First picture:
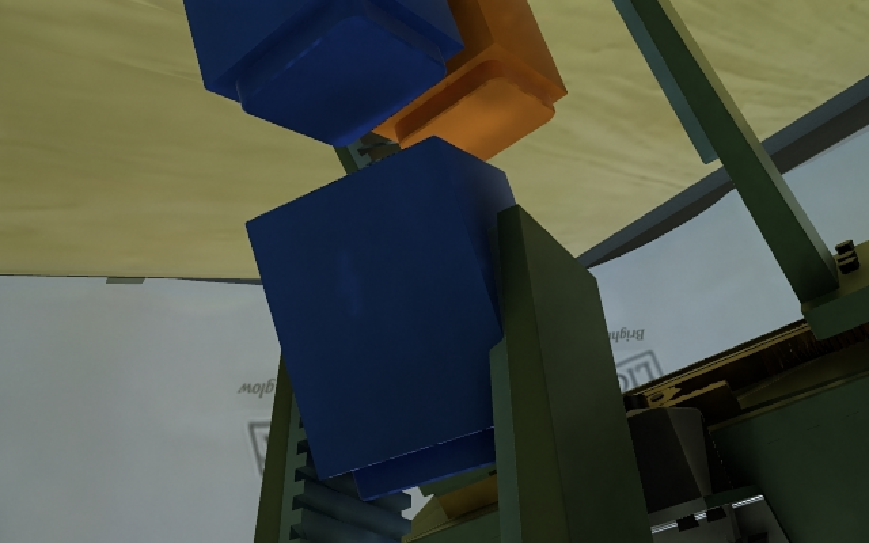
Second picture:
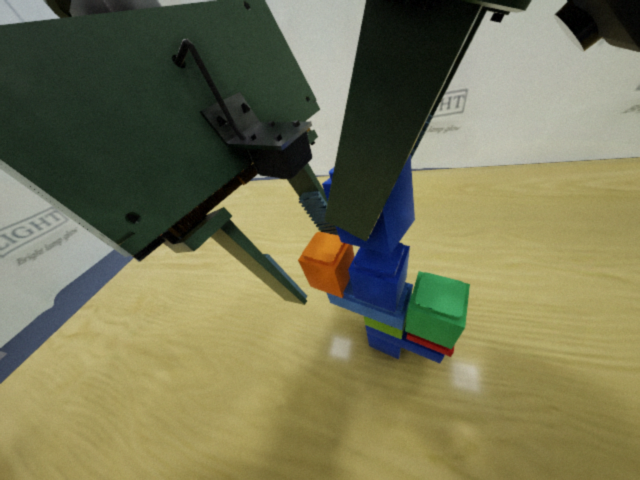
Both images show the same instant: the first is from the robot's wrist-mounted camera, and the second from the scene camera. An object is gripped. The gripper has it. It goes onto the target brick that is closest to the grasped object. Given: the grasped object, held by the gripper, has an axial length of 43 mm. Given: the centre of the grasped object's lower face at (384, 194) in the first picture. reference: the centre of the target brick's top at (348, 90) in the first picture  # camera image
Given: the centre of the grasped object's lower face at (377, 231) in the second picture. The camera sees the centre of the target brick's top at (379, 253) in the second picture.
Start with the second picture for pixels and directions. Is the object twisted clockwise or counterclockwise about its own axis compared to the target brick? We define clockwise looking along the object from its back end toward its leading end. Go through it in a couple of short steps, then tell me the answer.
Across its leading end, its midline runs from (354, 227) to (403, 236)
Matched to the target brick, that would run from (352, 229) to (405, 233)
So it's rolled about 9° clockwise
=> Clockwise

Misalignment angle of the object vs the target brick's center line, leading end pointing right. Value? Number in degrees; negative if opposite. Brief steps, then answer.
Leading end at (377, 231)
10 mm back along its center line: (374, 217)
If it were straight, that would be at (376, 218)
The difference has a component of 2.0 px left
At about 1.83 px/mm, that's 2.0 / 1.83 = 1.1 mm
Its back end leans asin(1.1 / 10) = 6° that way, so its leading end points right
=> 6

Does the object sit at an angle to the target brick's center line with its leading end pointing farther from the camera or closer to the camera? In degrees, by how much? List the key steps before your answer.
If it were straight, the object would be seen about 46° from end-on
It's seen about 54° from end-on
Its back end leans 54 - 46 = 8° farther from the camera, so its leading end points closer to the camera
=> Closer, 8°

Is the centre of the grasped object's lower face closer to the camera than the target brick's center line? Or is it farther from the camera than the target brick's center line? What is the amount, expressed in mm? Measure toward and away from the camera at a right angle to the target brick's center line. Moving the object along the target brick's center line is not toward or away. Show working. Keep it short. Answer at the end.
The second picture: leading end at (377, 231), target brick at (379, 253)
The first picture: leading end at (384, 194), target brick at (348, 90)
Let g be the gap along the axis, d the offset away from the second picture's camera, and s the offset to the right in the second picture
s ≈ -0.5 mm
In the second picture it looks 13.0 mm out along the axis: 0.64 g + 0.77 d = 13.0
In the first picture it looks 0.3 mm across the axis (right is positive): -0.62 d - 0.78 s = 0.3
Solving: g = 20.1 mm, d = 0.1 mm
=> Farther, 0.1 mm
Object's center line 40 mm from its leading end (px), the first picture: (463, 440)
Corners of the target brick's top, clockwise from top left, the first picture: (231, 110), (355, 10), (456, 72), (342, 152)
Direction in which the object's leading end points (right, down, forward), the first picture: [-0.31, -0.94, 0.16]
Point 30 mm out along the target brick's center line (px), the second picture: (377, 218)
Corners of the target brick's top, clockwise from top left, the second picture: (366, 234), (405, 243), (394, 275), (351, 263)
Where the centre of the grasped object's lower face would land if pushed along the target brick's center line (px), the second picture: (378, 252)
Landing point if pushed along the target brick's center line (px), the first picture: (350, 91)
